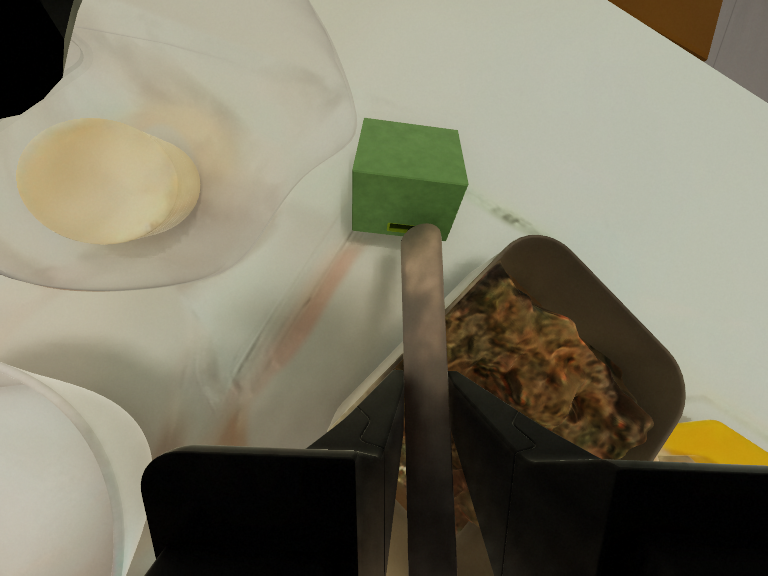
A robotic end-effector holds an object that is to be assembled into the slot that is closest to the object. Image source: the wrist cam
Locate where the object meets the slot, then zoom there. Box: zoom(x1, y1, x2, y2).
zoom(270, 140, 500, 370)
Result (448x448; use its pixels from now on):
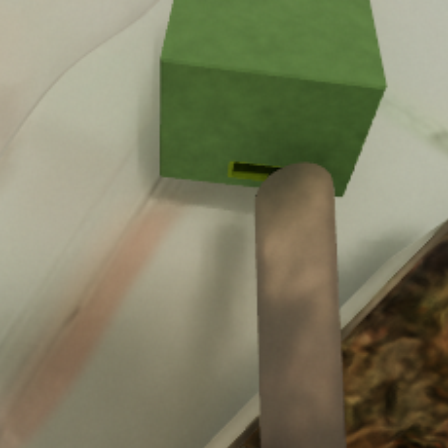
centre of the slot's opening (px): x=274, y=174
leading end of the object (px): x=292, y=165
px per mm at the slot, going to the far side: 2.4
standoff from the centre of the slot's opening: 13.5 mm
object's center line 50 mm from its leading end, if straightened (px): x=295, y=323
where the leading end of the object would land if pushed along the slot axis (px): x=291, y=132
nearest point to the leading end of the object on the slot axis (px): x=274, y=206

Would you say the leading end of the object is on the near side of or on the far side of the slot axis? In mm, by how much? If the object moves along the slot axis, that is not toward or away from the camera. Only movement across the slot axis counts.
near side, 15.4 mm

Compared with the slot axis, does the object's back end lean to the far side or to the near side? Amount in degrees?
far side, 2 degrees

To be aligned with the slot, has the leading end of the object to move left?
yes

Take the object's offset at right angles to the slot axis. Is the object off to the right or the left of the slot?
It's off to the right.

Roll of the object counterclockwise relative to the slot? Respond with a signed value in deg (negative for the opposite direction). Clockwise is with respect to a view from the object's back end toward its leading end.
+28

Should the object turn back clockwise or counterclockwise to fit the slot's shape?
clockwise
